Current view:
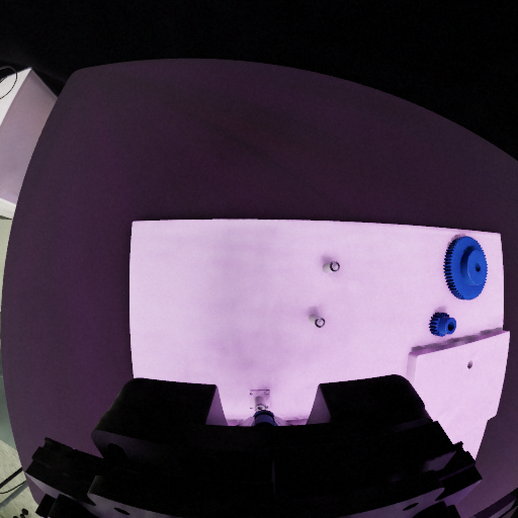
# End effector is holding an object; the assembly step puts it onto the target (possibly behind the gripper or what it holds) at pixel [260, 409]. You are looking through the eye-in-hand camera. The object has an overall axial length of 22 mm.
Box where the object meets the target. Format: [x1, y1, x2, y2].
[210, 350, 320, 460]
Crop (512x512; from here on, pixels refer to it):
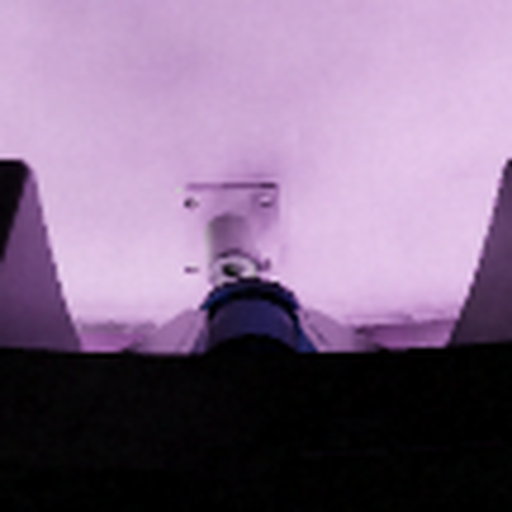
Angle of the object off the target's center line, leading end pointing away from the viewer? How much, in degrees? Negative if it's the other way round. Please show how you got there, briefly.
If it were straight, the object would be seen about 30° from end-on
It's seen about 32° from end-on
Its back end leans 32 - 30 = 2° away from the viewer, so its leading end points toward the viewer
Answer: -2
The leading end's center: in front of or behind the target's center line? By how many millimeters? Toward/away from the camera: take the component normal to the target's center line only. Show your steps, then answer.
Leading end at (250, 318), target at (234, 274)
Gap along the axis ≈ 26.4 mm
Pushed straight on, it lands at (238, 238)
Its miss has a component of 35.6 px toward the viewer
Scale that way ≈ 5.52 px/mm
Offset = 35.6 / 5.52 = 6.4 mm
Answer: in front, 6.4 mm
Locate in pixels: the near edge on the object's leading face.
(244, 275)
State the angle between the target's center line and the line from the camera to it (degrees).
27 degrees
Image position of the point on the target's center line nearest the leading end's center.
(246, 358)
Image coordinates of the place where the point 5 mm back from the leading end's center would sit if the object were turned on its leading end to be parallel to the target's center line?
(253, 336)
